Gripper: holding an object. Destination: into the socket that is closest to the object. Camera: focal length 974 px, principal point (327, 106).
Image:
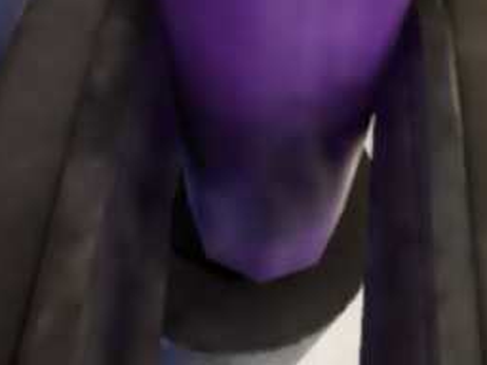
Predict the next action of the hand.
Swing the object's tail end 5° to the right and 4° further from the camera, pivoting on its leading end. Move the object 3.0 mm to the left and 1.2 mm further from the camera. Then push it straight in.
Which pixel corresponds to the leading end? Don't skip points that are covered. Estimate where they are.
(265, 207)
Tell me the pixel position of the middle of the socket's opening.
(237, 201)
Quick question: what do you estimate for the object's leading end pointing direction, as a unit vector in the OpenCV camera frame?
[-0.08, 0.38, 0.92]
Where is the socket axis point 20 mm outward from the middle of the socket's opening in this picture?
(260, 125)
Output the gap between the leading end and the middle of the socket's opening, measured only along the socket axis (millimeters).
4.3 mm
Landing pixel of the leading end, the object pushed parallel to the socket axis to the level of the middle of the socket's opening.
(260, 221)
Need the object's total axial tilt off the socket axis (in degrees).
6°
